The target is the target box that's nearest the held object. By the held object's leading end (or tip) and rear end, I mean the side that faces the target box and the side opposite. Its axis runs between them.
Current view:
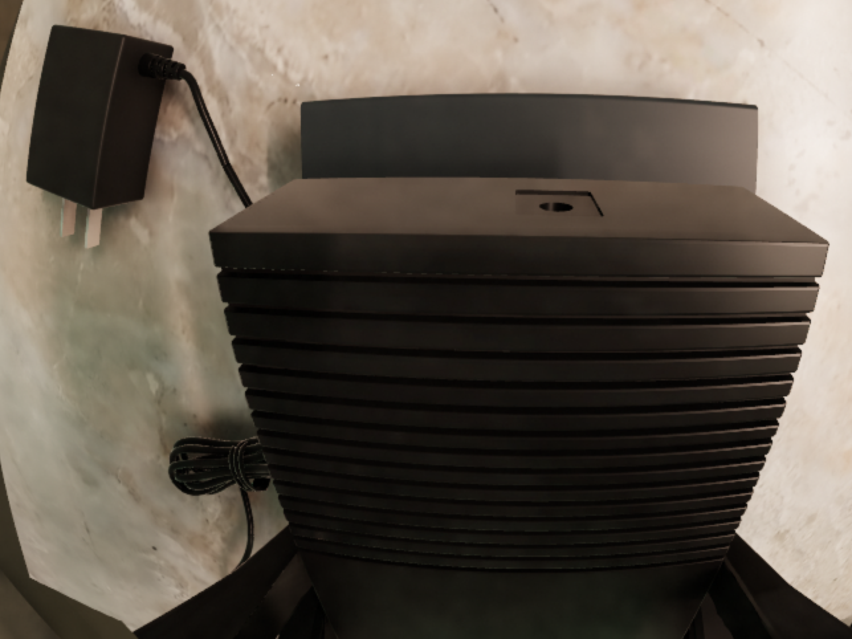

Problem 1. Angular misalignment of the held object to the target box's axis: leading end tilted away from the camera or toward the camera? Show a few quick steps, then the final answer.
Leading end at (511,519)
20 mm back along its center line: (509,599)
If it were straight, that would be at (510,589)
The difference has a component of 10.7 px away from the camera
At about 3.44 px/mm, that's 10.7 / 3.44 = 3.1 mm
Its rear end leans asin(3.1 / 20) = 9° that way, so its leading end points toward the camera
Answer: Toward
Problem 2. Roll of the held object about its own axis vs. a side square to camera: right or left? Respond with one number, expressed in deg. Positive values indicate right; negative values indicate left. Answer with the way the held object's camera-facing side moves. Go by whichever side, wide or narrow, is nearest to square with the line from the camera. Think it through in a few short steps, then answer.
Across its leading end, its midline runs from (353,509) to (668,515)
Square to the camera, that would run from (353,510) to (669,514)
So it's rolled about 1° right
Answer: 1
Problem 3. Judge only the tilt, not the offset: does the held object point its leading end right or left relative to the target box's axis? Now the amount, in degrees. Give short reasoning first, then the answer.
Leading end at (511,519)
20 mm back along its center line: (509,599)
If it were straight, that would be at (510,589)
The difference has a component of 1.4 px left
At about 5.63 px/mm, that's 1.4 / 5.63 = 0.2 mm
Its rear end leans asin(0.2 / 20) = 1° that way, so its leading end points right
Answer: Right, 1°
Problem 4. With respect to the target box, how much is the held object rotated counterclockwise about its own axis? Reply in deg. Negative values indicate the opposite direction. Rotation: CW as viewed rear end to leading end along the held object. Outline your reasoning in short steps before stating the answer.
Across its leading end, its midline runs from (353,509) to (668,515)
Matched to the target box, that would run from (354,510) to (669,513)
So it's rolled about 1° clockwise
Answer: -1
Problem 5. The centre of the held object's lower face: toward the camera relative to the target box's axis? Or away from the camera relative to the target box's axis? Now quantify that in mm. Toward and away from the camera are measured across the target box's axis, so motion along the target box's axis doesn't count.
Away, 5.9 mm
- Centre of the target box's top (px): (528,440)
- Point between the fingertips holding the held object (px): (511,528)
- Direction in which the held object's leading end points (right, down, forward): [0.03, -0.36, 0.93]
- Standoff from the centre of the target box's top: 22.5 mm
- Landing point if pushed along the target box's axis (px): (511,460)
